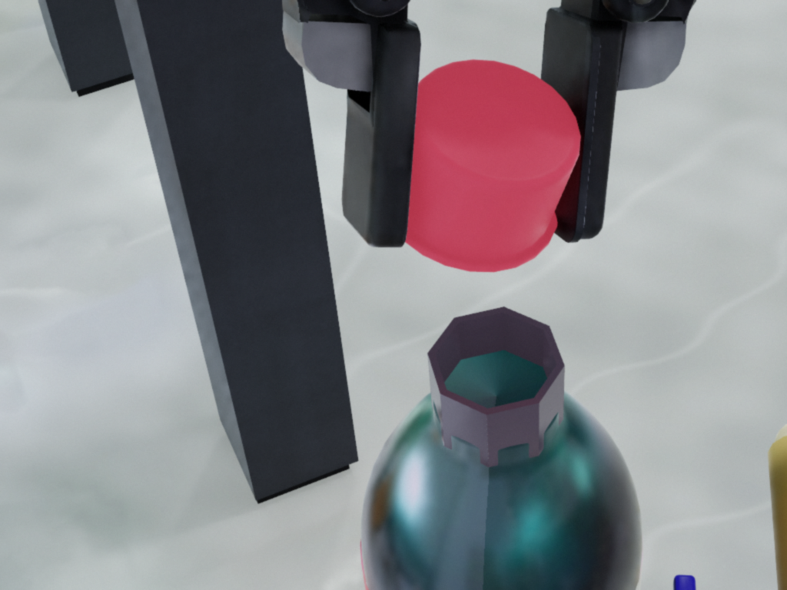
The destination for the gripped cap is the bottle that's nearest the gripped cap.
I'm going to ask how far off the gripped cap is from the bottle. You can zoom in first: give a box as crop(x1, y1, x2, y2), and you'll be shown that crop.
crop(230, 90, 720, 580)
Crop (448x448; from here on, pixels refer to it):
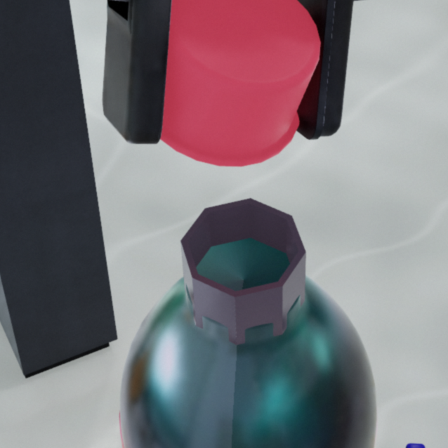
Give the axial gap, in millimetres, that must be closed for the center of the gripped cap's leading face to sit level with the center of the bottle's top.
33.7 mm
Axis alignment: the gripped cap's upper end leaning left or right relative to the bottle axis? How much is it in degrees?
Right, 15 degrees
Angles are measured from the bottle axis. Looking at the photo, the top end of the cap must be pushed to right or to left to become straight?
left
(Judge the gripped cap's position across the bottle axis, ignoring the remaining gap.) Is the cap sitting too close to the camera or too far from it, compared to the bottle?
Too far
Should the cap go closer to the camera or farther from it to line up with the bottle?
Closer
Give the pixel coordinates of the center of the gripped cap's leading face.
(216, 101)
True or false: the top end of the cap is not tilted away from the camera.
True
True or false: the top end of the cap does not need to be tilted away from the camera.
False
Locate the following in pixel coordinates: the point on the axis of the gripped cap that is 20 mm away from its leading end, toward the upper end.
(242, 30)
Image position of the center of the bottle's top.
(242, 245)
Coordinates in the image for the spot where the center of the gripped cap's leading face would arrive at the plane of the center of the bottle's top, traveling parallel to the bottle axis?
(220, 212)
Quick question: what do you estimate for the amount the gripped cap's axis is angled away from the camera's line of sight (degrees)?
43 degrees
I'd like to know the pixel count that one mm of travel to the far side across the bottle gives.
3.8
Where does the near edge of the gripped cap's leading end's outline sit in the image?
(217, 167)
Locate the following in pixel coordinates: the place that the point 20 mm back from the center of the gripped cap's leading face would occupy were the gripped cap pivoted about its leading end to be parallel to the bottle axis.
(214, 24)
